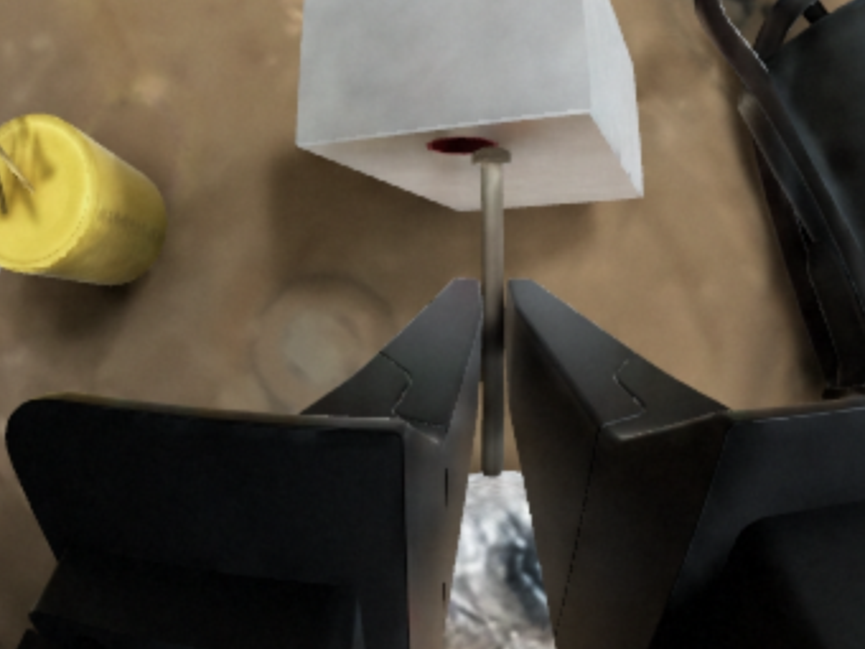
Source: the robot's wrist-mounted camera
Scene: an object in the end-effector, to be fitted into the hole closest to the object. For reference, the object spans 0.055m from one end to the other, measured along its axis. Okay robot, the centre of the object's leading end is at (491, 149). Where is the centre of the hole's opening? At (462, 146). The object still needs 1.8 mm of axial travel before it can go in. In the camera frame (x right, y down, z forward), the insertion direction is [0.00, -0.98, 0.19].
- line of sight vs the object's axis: 76°
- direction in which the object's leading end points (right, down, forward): [0.00, -0.98, 0.18]
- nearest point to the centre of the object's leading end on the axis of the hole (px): (462, 156)
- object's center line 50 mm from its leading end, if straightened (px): (494, 446)
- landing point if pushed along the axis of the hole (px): (490, 138)
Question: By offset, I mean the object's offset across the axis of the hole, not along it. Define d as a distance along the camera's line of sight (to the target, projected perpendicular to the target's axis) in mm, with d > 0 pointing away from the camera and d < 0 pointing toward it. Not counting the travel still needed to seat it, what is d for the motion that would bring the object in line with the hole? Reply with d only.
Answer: 4.7
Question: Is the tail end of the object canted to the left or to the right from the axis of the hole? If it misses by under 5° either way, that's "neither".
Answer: neither
